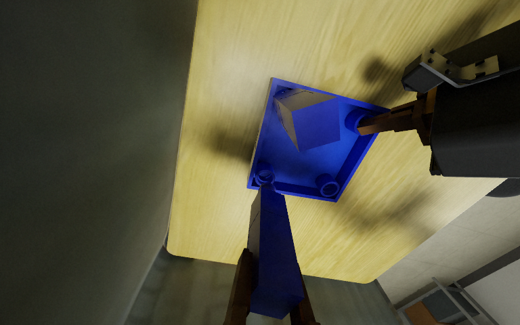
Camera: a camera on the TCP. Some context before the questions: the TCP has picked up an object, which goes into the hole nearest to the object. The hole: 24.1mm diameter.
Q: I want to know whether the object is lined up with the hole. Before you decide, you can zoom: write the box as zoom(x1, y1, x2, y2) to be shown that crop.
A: zoom(220, 150, 330, 260)
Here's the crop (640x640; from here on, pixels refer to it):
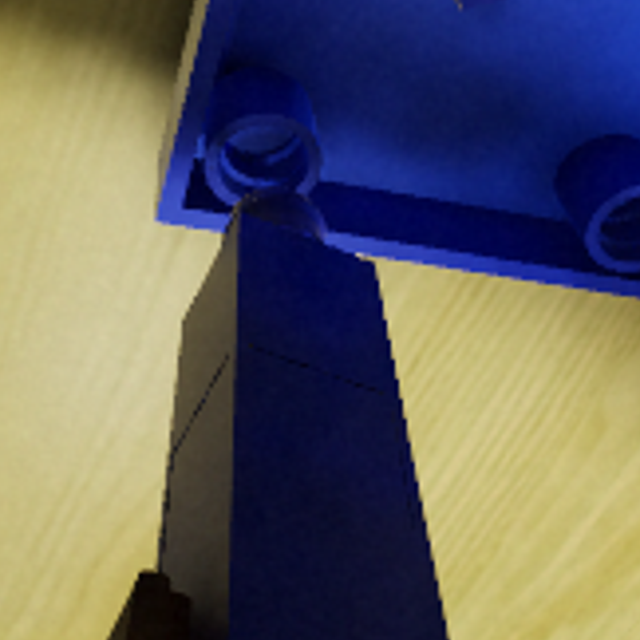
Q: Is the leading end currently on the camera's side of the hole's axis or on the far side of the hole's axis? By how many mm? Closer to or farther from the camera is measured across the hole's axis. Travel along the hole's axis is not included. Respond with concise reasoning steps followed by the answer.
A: Leading end at (274, 222), hole at (263, 164)
Gap along the axis ≈ 34.8 mm
Pushed straight in, it lands at (262, 139)
Its miss has a component of 25.4 px towards the camera
Scale that way ≈ 3.16 px/mm
Offset = 25.4 / 3.16 = 8.0 mm
Answer: 8.0 mm to the camera's side
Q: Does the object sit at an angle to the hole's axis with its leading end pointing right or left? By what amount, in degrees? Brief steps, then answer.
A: Leading end at (274, 222)
50 mm back along its center line: (280, 383)
If it were straight, that would be at (298, 397)
The difference has a component of 16.3 px left
At about 5.62 px/mm, that's 16.3 / 5.62 = 2.9 mm
Its tail end leans asin(2.9 / 50) = 3° that way, so its leading end points right
Answer: 3° right
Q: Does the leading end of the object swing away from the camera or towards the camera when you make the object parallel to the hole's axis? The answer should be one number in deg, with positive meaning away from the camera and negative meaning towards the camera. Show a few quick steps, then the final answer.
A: If it were straight, the object would be seen about 38° from end-on
It's seen about 34° from end-on
Its tail end leans 38 - 34 = 4° towards the camera, so its leading end points away from the camera
Answer: -4
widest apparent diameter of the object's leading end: 89 px
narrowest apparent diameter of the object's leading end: 75 px
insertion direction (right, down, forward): [-0.05, -0.48, 0.88]
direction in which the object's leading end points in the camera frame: [0.02, -0.42, 0.91]
